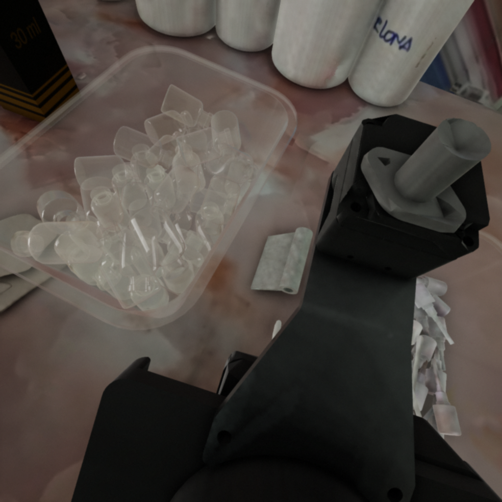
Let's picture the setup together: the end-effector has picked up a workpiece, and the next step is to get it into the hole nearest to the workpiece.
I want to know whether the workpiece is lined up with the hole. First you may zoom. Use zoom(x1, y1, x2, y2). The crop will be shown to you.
zoom(220, 250, 320, 350)
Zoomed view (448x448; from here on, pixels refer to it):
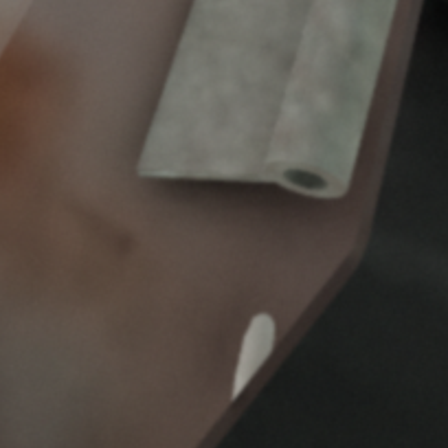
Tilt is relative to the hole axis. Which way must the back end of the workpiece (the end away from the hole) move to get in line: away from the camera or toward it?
Toward it
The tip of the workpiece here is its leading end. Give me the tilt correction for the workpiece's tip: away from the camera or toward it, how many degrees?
Away from the camera, 9°
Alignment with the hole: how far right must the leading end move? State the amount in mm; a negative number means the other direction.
0.3
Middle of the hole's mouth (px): (305, 179)
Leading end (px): (265, 314)
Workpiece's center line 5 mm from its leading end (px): (256, 349)
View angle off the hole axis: 69 deg
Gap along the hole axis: 21.4 mm
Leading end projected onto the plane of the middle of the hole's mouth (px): (303, 178)
